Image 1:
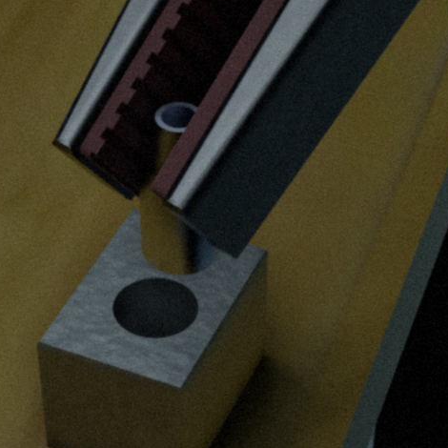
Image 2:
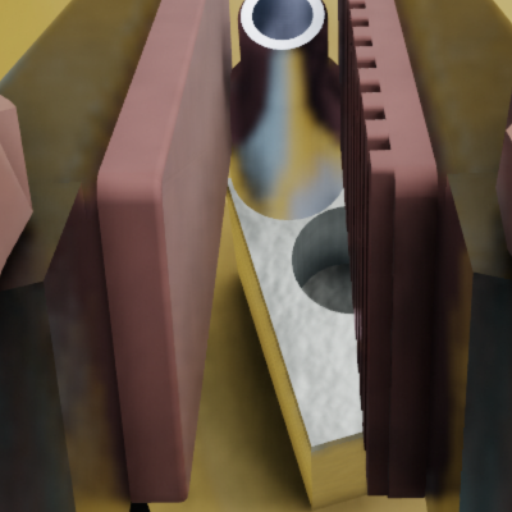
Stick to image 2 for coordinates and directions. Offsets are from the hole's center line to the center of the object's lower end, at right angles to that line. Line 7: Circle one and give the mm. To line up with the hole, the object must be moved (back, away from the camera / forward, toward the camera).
Forward, toward the camera, 1.2 mm
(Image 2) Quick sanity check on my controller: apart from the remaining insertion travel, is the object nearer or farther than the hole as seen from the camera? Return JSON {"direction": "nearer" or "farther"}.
{"direction": "farther"}
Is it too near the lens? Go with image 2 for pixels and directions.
No
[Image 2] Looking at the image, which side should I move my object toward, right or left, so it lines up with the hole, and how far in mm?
Right, 6.7 mm
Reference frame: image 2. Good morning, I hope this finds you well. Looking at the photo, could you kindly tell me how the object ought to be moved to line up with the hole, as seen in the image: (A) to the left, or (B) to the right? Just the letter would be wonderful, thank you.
B
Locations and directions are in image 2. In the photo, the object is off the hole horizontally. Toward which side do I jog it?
The right side
